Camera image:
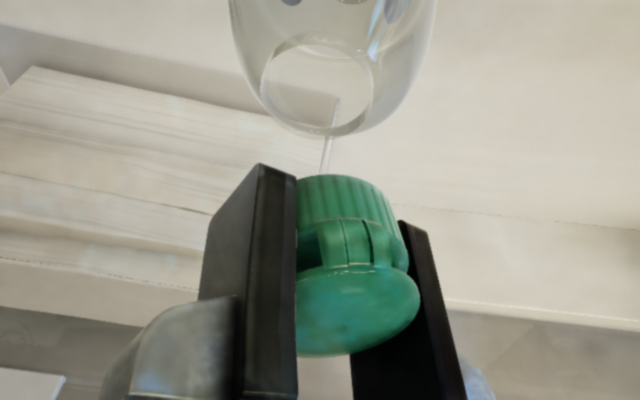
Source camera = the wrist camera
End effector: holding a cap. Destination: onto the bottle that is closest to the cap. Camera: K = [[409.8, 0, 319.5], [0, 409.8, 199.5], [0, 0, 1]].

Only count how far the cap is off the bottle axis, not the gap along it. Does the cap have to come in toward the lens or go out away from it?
in
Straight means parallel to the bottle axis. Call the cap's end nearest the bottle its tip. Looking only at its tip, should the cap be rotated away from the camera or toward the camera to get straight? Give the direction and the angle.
Toward the camera, 6.5°
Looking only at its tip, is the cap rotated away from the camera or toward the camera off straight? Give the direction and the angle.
Away from the camera, 6.5°
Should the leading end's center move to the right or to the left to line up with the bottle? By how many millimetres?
Left, 5.3 mm
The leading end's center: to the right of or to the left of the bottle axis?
Right
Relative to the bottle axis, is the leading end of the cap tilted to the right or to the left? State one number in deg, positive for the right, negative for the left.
-13.5
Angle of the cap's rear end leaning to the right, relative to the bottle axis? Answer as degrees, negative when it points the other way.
13.5
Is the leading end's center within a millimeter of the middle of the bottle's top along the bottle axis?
No
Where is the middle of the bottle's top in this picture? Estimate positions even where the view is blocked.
(318, 85)
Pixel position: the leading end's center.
(320, 228)
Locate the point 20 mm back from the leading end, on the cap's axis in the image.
(337, 317)
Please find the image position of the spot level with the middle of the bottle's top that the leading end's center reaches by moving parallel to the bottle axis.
(332, 144)
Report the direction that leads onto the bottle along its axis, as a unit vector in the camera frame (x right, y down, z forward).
[0.11, -0.76, 0.64]
